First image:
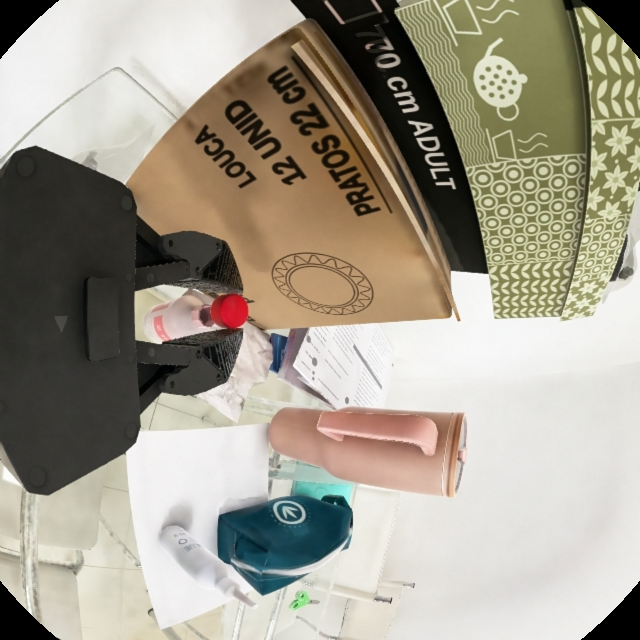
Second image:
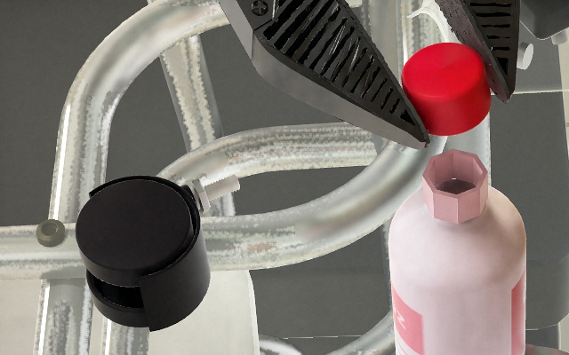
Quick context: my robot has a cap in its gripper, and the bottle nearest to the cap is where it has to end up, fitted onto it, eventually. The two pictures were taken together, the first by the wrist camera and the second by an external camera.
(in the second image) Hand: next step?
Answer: Swing the cap's back end 7 degrees right and 3 degrees closer to the camera, pivoting on its leading end. Shift the cap 0.9 mm right and 2.3 mm closer to the camera. Then push it straight on.

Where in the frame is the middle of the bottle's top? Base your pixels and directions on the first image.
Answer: (208, 315)

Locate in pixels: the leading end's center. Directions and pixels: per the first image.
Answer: (224, 311)

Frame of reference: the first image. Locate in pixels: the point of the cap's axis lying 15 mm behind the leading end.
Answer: (235, 310)

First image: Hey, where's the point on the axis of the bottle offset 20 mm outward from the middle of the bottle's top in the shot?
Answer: (222, 312)

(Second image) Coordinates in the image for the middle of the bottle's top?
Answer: (455, 173)

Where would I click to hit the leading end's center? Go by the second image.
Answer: (449, 107)

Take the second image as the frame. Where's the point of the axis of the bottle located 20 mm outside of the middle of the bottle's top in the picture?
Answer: (453, 127)

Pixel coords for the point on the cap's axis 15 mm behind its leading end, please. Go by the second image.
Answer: (441, 70)

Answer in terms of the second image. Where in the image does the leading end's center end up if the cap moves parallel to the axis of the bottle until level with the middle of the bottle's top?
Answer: (452, 167)

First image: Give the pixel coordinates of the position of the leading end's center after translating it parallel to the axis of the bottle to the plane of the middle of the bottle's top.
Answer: (205, 314)
